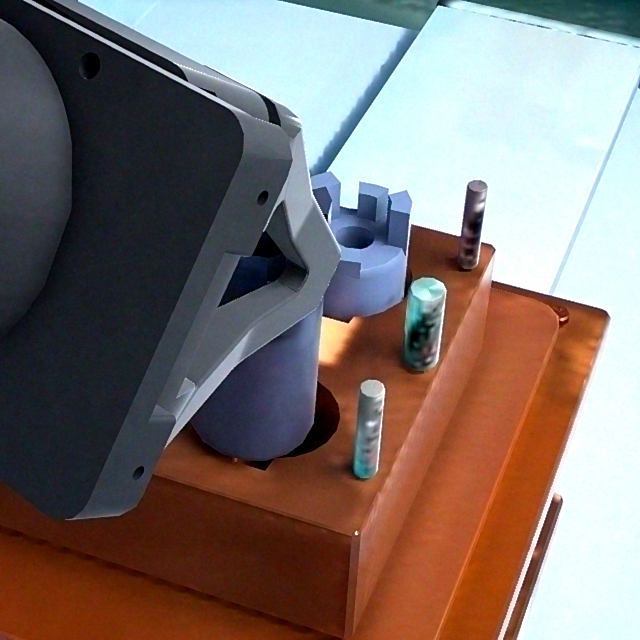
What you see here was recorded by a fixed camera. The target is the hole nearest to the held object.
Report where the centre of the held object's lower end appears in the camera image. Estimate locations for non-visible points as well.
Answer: x=251, y=419

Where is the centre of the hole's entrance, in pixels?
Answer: x=276, y=419

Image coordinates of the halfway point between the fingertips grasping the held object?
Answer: x=273, y=248

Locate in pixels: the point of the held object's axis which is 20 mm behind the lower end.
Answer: x=253, y=354

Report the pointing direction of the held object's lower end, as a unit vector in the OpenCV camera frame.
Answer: [-0.06, 0.77, 0.63]

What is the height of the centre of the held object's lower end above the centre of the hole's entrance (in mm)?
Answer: 1.7 mm

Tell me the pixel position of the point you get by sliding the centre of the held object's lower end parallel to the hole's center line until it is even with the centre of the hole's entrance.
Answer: x=251, y=424

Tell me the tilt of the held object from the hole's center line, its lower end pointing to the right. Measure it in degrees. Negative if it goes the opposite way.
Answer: -1

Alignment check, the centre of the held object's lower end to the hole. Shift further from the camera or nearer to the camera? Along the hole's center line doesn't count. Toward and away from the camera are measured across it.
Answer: Further

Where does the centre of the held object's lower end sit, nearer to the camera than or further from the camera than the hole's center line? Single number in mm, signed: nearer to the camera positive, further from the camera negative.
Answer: 1.9

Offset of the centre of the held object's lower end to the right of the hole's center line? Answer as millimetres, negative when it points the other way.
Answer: -6.0

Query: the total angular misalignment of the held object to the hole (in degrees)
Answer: 2 deg
